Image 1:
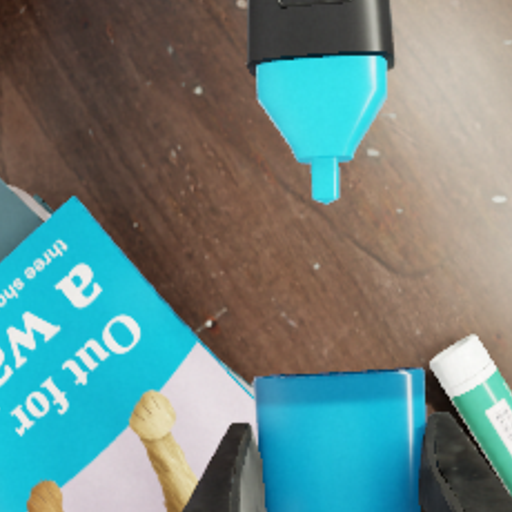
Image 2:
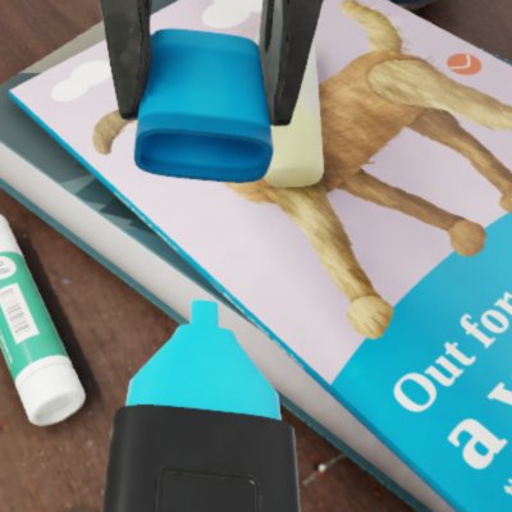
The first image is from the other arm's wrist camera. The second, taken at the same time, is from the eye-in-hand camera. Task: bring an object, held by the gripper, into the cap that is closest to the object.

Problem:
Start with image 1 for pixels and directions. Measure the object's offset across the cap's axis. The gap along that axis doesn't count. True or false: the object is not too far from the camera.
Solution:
False

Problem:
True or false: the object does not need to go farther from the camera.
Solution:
True

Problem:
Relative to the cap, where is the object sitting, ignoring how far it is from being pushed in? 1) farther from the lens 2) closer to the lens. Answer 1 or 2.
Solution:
1

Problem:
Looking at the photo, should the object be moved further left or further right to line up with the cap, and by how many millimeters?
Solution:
Further right, 1 mm

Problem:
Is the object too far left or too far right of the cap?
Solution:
left

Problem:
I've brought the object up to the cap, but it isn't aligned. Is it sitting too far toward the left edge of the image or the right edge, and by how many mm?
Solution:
The left edge, 1 mm

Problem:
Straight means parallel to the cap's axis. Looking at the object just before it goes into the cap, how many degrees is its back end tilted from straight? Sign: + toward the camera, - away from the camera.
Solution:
+6.6°

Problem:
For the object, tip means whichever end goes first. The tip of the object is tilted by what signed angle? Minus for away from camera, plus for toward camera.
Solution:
-6.6°
